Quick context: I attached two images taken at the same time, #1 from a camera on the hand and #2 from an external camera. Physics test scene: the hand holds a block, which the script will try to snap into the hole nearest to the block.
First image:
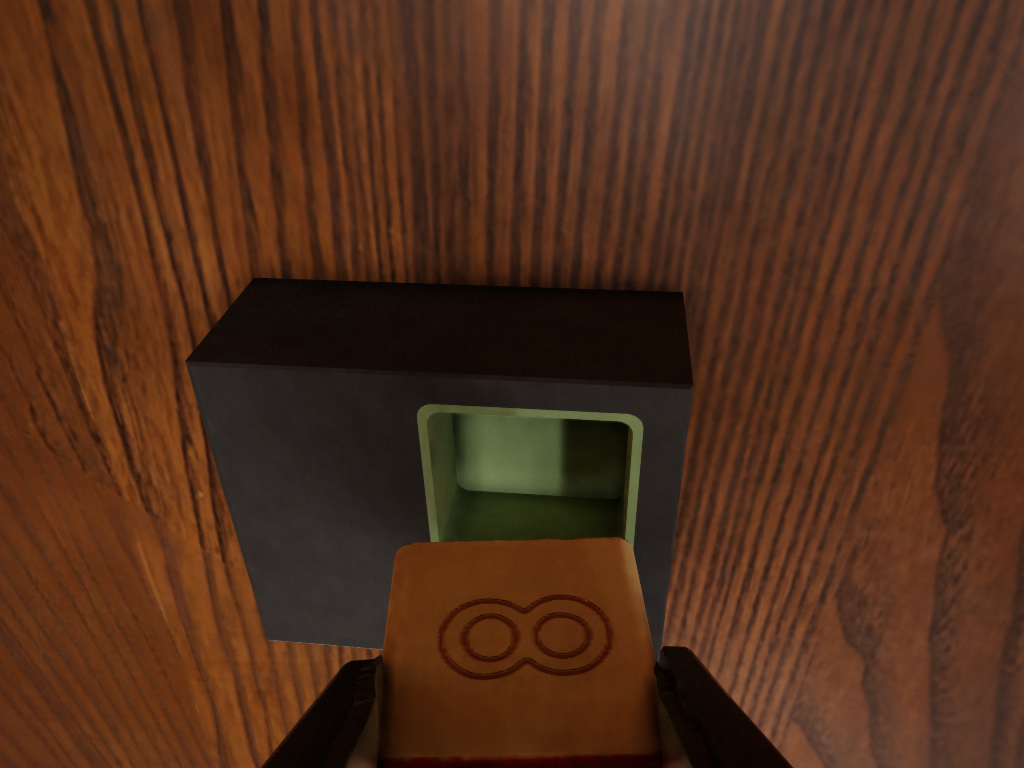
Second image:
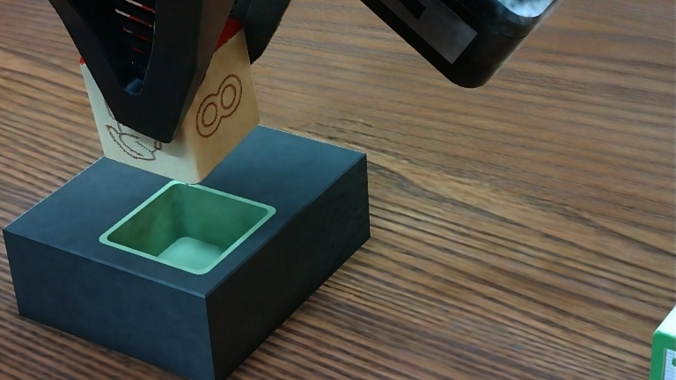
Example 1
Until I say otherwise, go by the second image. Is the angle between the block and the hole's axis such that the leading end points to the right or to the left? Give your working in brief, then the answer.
Leading end at x=183, y=138
10 mm back along its center line: x=176, y=107
If it were straight, that would be at x=179, y=104
The difference has a component of 3.3 px to the left
At about 4.0 px/mm, that's 3.3 / 4.0 = 0.8 mm
Its back end leans asin(0.8 / 10) = 5° that way, so its leading end points to the right
=> Right
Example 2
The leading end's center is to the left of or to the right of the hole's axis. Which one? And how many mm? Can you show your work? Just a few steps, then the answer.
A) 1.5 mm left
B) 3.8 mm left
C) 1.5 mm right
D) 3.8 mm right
Leading end at x=183, y=138, hole at x=188, y=224
Gap along the axis ≈ 27.6 mm
Pushed straight in, it lands at x=194, y=228
Its miss has a component of 5.5 px to the right
Scale that way ≈ 3.78 px/mm
Offset = 5.5 / 3.78 = 1.5 mm
=> C
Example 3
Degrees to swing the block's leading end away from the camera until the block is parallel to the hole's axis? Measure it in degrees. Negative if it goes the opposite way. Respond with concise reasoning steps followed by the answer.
If it were straight, the block would be seen about 61° from end-on
It's seen about 54° from end-on
Its back end leans 61 - 54 = 7° nearer to the camera, so its leading end points further from the camera
=> -7
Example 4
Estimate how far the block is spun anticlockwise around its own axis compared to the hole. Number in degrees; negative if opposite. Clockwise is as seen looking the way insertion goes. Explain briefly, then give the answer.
Across its leading end, its midline runs from x=137, y=125 to x=231, y=153
Matched to the hole, that would run from x=137, y=125 to x=231, y=152
So it's rolled about 1° clockwise
=> -1
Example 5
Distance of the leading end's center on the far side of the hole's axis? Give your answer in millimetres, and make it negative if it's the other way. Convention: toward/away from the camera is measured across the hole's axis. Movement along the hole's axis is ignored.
-2.4
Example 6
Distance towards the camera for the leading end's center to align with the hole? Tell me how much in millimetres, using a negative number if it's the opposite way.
-2.4
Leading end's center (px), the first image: x=515, y=617
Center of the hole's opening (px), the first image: x=529, y=495
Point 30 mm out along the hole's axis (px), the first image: x=507, y=644
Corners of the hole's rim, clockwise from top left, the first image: x=425, y=411, x=633, y=422, x=622, y=570, x=440, y=557
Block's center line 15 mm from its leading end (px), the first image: x=518, y=715
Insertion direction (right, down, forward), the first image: [0.12, -0.56, 0.82]
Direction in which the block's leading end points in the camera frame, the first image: [-0.02, -0.55, 0.83]
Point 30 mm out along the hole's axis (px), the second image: x=176, y=126
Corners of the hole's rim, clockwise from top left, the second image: x=102, y=239, x=176, y=181, x=272, y=210, x=201, y=271
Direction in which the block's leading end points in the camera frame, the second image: [0.11, 0.77, 0.63]
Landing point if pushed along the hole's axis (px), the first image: x=534, y=483
